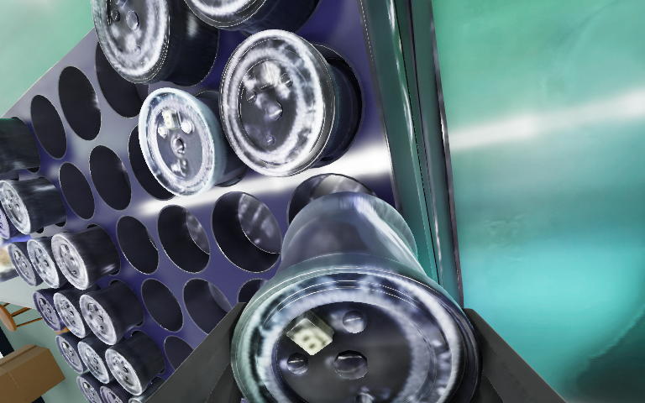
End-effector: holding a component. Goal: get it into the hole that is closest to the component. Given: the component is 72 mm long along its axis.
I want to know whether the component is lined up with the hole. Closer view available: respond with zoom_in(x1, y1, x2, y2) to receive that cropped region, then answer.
zoom_in(160, 43, 520, 403)
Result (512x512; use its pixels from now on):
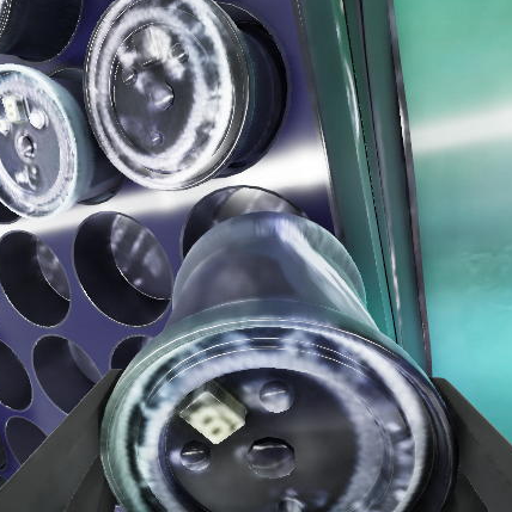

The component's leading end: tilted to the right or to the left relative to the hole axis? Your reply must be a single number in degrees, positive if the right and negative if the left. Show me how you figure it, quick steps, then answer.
Leading end at x=266, y=296
50 mm back along its center line: x=269, y=390
If it were straight, that would be at x=208, y=379
The difference has a component of 59.3 px to the right
At about 3.64 px/mm, that's 59.3 / 3.64 = 16.3 mm
Its tail end leans asin(16.3 / 50) = 19° that way, so its leading end points to the left
Answer: -19
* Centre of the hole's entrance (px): x=247, y=260
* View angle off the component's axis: 29°
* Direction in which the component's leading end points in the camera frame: [0.08, -0.30, 0.95]
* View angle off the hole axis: 31°
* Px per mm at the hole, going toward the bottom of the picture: 1.9
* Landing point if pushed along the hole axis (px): x=287, y=266
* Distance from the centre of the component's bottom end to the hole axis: 20.1 mm
